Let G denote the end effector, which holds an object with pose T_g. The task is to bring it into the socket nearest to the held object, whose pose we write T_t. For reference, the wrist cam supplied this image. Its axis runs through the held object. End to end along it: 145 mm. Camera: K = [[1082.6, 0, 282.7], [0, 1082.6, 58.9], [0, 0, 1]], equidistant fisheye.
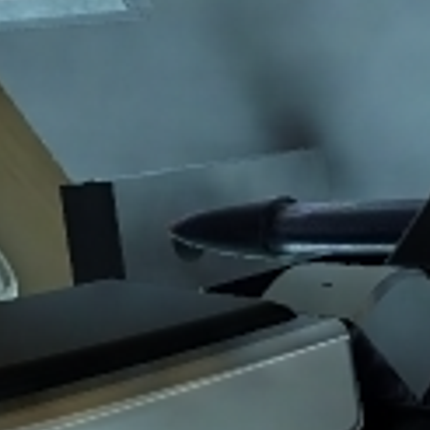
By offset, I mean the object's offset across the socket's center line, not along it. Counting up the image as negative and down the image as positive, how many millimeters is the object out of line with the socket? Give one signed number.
-2 mm
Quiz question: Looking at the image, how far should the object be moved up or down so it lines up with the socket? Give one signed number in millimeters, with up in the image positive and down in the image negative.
-2 mm
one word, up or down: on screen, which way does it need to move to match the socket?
down
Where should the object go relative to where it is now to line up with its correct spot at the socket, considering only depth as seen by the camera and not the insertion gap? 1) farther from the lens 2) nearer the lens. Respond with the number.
1
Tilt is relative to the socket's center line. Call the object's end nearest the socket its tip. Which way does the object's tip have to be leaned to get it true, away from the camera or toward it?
Toward
